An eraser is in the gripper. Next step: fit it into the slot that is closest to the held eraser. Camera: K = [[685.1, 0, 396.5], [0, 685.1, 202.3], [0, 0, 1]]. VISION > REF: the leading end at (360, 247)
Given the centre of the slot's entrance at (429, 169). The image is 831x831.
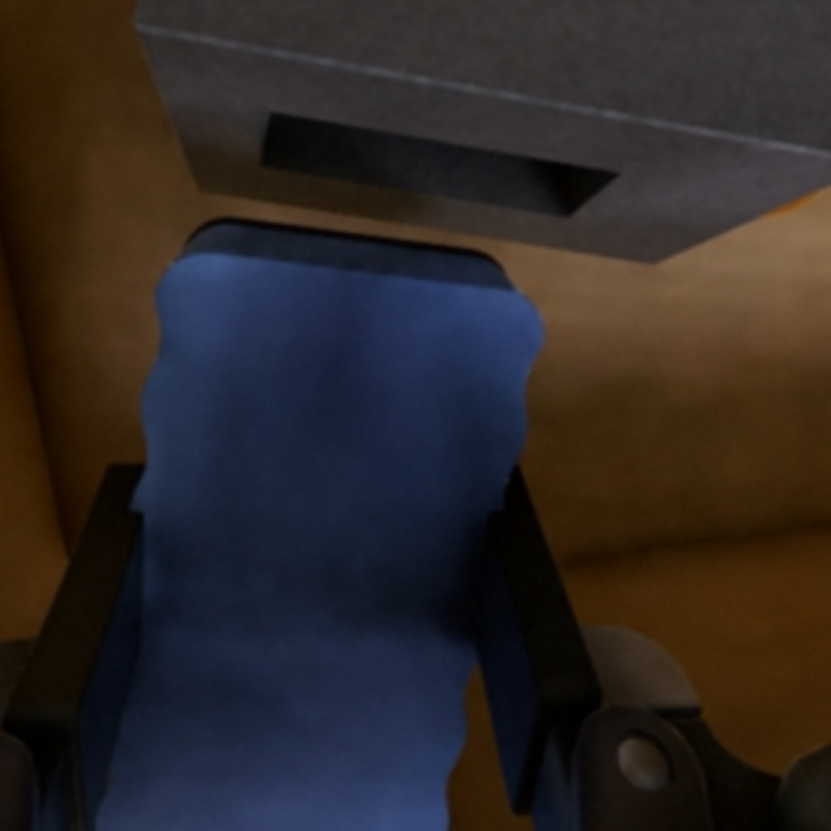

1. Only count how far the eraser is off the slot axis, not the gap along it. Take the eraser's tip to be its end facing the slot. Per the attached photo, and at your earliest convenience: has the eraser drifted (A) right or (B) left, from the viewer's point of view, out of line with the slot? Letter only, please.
B

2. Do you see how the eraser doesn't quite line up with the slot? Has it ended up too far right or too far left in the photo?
It's ended up too far left.

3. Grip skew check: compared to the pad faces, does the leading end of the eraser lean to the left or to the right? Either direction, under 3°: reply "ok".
Right

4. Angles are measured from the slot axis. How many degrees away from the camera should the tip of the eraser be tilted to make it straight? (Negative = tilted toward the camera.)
28°

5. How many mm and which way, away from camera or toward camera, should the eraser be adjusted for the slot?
3 mm away from the camera.

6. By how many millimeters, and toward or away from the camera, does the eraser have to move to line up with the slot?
3 mm away from the camera.

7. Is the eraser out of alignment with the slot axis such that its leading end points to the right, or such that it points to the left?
Right

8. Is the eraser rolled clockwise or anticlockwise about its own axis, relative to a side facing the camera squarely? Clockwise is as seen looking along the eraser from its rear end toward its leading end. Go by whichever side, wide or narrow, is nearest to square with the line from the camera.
Clockwise

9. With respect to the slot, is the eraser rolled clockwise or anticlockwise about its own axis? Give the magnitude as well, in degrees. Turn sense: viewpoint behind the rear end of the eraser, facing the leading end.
Clockwise, 1°
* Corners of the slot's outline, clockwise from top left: (253, 108), (625, 173), (567, 217), (259, 166)
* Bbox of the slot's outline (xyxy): [253, 108, 625, 217]
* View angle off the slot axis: 68°
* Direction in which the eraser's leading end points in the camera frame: [0.16, -0.98, -0.15]
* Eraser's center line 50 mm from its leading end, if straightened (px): (302, 647)
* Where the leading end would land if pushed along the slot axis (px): (373, 154)
